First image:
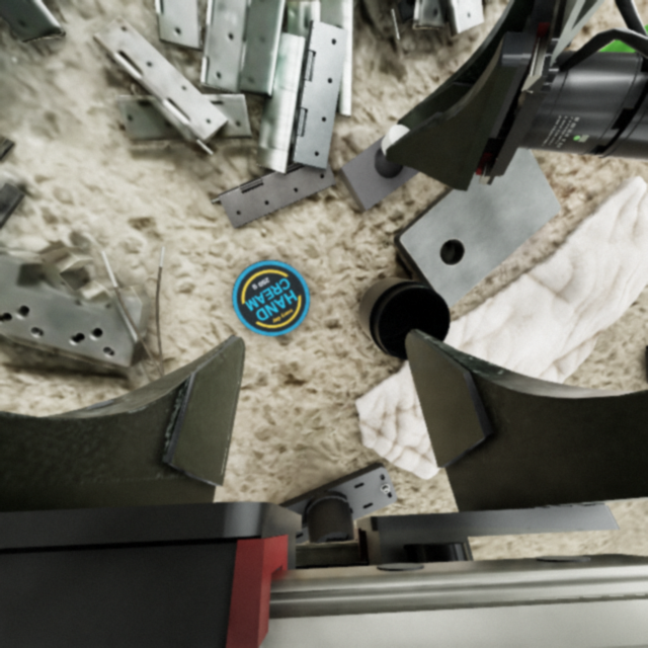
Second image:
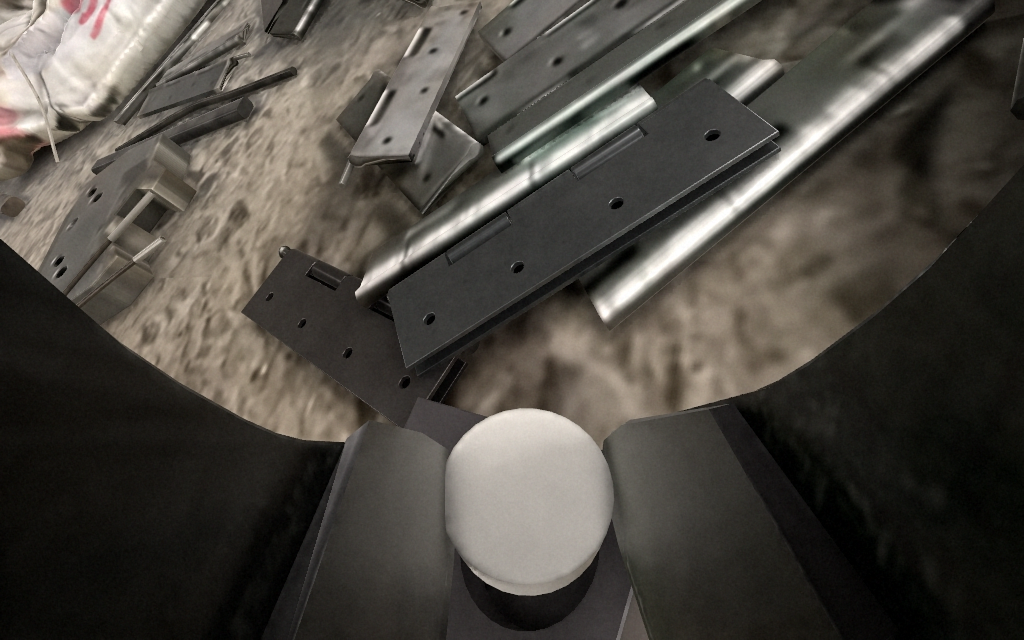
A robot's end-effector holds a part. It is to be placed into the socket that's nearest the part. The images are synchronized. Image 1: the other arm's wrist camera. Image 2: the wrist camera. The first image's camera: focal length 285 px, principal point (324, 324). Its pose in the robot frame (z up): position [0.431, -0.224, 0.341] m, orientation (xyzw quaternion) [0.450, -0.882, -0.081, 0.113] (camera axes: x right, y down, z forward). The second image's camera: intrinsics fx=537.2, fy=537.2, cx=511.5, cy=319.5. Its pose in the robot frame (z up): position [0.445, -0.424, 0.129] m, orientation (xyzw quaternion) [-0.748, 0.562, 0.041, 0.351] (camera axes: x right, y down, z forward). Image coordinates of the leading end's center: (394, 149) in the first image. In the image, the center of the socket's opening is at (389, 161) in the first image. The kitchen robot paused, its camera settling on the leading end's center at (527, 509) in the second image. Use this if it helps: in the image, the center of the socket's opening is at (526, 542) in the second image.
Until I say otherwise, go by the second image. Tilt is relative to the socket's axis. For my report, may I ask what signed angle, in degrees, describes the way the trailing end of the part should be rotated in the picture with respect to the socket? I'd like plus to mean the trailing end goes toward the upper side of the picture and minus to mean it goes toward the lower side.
-11°

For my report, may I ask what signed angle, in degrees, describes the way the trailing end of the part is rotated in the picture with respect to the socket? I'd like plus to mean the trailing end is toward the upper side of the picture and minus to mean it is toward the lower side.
+11°

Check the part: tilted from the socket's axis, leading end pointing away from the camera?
Yes

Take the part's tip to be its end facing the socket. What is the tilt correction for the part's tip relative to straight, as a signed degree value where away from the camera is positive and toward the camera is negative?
-22°

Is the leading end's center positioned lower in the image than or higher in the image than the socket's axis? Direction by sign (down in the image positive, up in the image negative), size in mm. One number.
-5.8

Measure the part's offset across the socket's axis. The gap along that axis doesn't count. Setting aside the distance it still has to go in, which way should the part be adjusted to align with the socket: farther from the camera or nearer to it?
Farther

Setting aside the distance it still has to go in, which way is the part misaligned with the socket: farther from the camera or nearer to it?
Nearer
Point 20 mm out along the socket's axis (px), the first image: (396, 155)
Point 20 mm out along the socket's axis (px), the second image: (478, 524)
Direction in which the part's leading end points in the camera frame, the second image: [0.04, 0.55, 0.83]
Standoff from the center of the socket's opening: 12.4 mm
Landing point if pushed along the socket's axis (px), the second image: (553, 522)
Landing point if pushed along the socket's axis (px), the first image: (389, 153)

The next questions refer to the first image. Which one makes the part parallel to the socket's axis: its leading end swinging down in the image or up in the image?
Up
